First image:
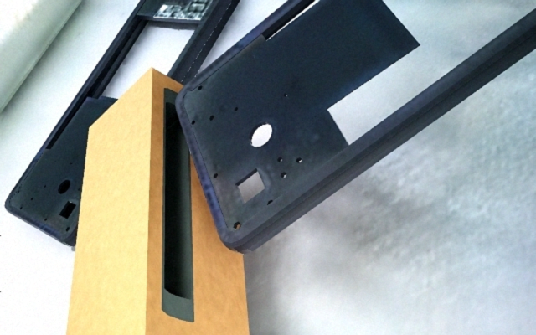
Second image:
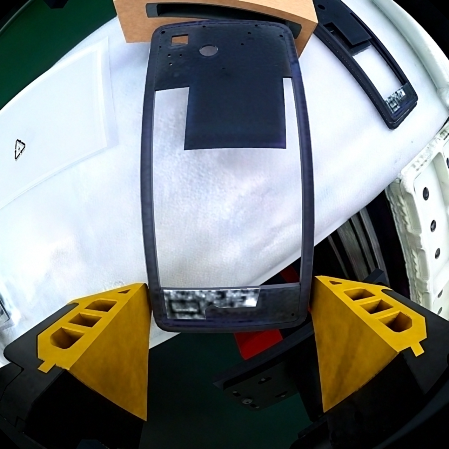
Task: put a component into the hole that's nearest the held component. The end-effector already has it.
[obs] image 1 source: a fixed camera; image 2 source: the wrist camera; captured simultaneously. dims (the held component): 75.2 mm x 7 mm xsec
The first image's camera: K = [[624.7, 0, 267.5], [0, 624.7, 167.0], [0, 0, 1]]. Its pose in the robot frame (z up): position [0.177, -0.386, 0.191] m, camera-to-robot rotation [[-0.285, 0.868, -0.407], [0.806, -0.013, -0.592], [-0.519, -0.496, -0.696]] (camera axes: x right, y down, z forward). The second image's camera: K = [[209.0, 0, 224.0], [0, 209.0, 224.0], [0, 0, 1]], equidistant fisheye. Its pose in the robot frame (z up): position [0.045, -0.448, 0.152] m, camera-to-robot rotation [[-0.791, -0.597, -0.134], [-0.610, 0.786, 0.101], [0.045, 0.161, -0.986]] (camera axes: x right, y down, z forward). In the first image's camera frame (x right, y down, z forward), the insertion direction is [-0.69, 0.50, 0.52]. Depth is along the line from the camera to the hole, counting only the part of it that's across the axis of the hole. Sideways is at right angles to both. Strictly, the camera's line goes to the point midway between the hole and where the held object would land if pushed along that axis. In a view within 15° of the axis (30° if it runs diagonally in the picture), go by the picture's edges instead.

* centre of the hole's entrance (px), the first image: (177, 189)
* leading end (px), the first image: (199, 171)
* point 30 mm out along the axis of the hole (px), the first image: (237, 142)
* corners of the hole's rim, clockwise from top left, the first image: (165, 99), (187, 111), (191, 300), (164, 291)
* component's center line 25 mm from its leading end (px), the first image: (258, 125)
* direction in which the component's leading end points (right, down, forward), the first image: [-0.78, 0.58, 0.24]
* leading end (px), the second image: (221, 22)
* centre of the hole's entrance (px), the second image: (221, 13)
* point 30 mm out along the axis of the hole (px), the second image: (209, 37)
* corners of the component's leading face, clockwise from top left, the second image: (157, 24), (285, 22), (282, 30), (160, 32)
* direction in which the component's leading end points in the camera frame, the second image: [-0.03, -0.99, -0.11]
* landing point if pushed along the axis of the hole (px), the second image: (225, 15)
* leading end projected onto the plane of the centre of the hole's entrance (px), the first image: (180, 185)
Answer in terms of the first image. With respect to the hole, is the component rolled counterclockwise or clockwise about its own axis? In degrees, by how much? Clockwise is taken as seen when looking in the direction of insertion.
counterclockwise, 4°
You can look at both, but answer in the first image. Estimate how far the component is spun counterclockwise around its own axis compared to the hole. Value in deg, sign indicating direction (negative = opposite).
4
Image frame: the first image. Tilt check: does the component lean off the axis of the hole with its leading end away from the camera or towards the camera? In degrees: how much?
towards, 17°
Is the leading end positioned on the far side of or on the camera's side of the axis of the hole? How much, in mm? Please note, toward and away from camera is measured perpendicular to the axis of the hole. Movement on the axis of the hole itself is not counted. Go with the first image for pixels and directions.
far side, 3 mm
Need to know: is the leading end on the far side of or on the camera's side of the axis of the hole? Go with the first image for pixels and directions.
far side
